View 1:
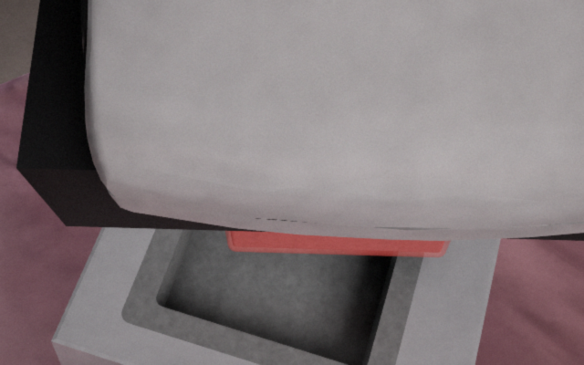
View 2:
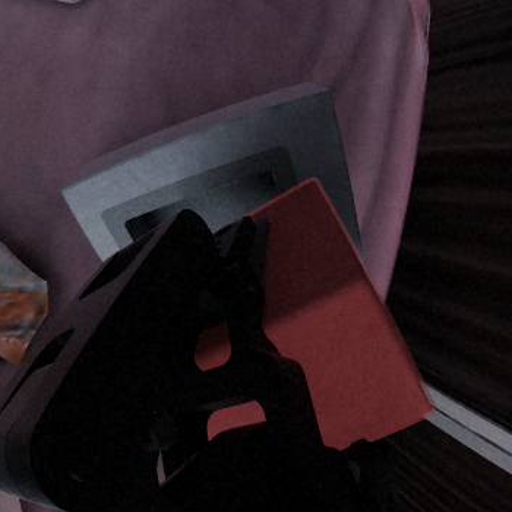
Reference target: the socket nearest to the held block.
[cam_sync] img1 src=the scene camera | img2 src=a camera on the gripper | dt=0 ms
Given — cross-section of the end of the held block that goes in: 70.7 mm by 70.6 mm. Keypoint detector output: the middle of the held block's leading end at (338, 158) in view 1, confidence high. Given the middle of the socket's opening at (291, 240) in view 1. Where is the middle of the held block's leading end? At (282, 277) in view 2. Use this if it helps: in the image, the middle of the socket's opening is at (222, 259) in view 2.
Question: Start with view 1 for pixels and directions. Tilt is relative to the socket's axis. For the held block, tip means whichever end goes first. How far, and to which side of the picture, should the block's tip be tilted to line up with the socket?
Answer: 5° to the left

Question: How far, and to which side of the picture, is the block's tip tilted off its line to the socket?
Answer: 5° to the right
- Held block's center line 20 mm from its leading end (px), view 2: (286, 305)
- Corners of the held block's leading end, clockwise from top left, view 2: (172, 257), (314, 173), (380, 293), (258, 352)
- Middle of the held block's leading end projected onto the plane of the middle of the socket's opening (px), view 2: (276, 255)
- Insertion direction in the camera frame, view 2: [-0.15, -0.50, 0.85]
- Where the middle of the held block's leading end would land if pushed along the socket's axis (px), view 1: (331, 184)
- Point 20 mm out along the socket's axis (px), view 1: (297, 214)
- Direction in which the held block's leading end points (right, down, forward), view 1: [0.01, 0.44, 0.90]

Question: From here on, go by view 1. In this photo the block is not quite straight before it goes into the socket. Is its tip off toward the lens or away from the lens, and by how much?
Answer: Away from the lens, 4°

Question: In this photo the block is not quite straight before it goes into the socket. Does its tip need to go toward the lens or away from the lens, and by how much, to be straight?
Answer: Toward the lens, 4°
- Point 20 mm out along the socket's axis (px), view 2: (223, 285)

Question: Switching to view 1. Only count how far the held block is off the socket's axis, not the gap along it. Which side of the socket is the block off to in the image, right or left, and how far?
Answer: Right, 8.6 mm

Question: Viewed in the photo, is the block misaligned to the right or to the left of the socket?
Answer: Right

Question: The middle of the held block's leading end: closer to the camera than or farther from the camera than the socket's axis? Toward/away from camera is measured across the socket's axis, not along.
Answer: Farther

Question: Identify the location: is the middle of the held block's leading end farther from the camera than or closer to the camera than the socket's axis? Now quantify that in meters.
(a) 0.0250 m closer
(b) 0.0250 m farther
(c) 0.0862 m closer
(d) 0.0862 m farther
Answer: b

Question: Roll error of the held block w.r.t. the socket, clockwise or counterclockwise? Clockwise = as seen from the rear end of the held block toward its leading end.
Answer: Counterclockwise

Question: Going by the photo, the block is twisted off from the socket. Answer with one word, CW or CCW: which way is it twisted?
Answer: CCW

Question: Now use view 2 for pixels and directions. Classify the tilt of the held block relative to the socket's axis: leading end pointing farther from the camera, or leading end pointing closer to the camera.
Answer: Farther

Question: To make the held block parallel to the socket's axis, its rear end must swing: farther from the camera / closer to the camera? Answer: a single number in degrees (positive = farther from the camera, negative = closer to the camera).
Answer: 4
